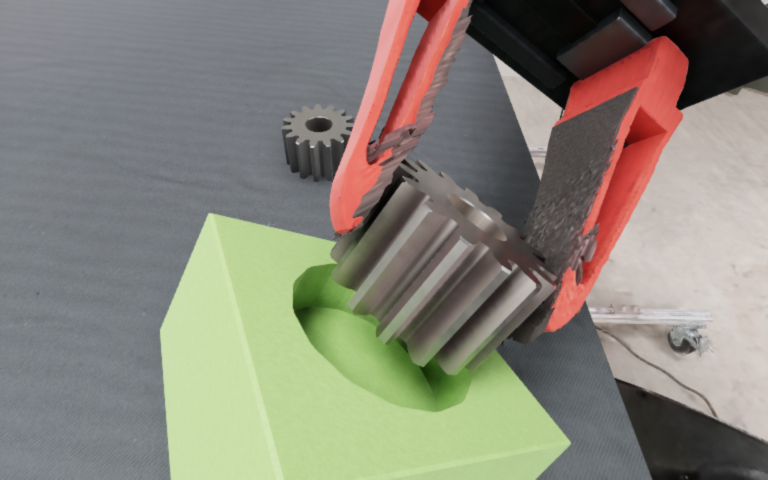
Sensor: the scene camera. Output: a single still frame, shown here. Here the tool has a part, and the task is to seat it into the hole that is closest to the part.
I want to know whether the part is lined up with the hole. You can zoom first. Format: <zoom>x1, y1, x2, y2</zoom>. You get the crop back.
<zoom>220, 90, 590, 460</zoom>
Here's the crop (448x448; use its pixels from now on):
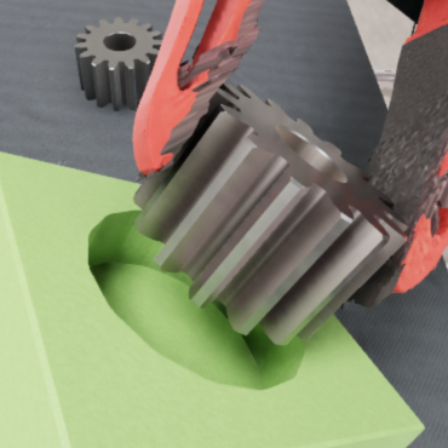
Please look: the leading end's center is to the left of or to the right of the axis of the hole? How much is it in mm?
0.8 mm right
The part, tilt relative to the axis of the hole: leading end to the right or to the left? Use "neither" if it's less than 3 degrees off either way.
Left
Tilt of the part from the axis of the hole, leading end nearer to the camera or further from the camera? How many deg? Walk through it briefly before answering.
Leading end at (226, 254)
20 mm back along its center line: (291, 176)
If it were straight, that would be at (283, 170)
The difference has a component of 0.3 px nearer to the camera
At about 1.41 px/mm, that's 0.3 / 1.41 = 0.2 mm
Its rear end leans asin(0.2 / 20) = 1° that way, so its leading end points further from the camera
=> 1 degree further
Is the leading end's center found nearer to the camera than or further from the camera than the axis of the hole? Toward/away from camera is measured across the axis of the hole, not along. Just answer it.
Further
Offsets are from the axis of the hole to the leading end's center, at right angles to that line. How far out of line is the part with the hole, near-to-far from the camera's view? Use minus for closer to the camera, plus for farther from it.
+2.3 mm
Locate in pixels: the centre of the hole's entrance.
(200, 286)
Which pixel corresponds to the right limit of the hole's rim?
(304, 358)
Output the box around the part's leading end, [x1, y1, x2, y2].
[132, 181, 314, 345]
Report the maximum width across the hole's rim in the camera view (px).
251
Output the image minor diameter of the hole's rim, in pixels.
129
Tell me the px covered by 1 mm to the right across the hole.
5.2
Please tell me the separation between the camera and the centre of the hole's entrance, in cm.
10.3 cm
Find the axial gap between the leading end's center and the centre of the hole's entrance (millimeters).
7.7
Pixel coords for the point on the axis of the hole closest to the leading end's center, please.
(220, 256)
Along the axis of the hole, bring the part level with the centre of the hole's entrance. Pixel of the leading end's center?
(207, 283)
